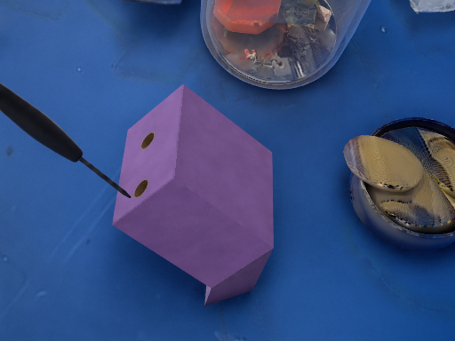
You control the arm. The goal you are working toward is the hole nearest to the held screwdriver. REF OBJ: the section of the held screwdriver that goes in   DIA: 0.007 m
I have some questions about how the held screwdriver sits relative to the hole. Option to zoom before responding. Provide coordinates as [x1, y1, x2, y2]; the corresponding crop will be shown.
[60, 150, 160, 250]
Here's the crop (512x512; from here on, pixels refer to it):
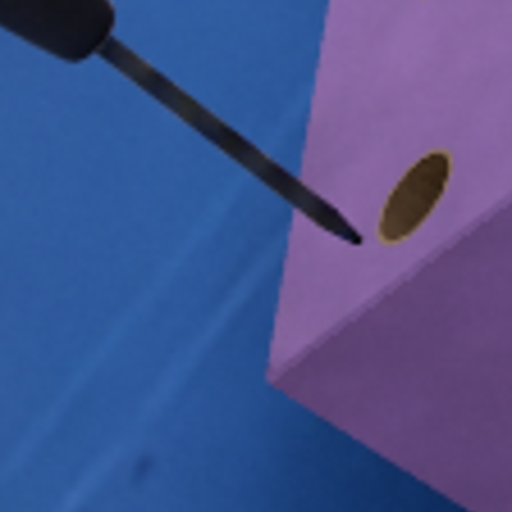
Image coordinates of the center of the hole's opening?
(414, 196)
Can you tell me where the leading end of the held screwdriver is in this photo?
(360, 243)
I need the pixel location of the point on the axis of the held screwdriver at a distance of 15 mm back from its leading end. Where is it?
(204, 122)
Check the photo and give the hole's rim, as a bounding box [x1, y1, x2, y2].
[380, 153, 448, 240]
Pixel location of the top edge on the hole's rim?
(444, 153)
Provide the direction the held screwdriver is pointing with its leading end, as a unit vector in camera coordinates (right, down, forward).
[0.69, 0.59, 0.42]
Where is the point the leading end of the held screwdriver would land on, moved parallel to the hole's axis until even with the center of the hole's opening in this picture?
(400, 269)
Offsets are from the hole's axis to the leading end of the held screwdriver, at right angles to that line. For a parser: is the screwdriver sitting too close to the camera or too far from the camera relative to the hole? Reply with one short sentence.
It is too close to the camera.
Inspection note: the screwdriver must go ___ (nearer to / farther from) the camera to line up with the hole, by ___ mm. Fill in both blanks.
Farther from, 5.4 mm
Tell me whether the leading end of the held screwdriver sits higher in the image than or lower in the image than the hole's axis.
lower
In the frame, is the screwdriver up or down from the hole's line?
It's down from the line in the frame.
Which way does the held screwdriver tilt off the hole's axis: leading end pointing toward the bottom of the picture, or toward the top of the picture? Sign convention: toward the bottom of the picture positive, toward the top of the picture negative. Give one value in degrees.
+4
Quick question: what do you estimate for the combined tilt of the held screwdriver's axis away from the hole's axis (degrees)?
5
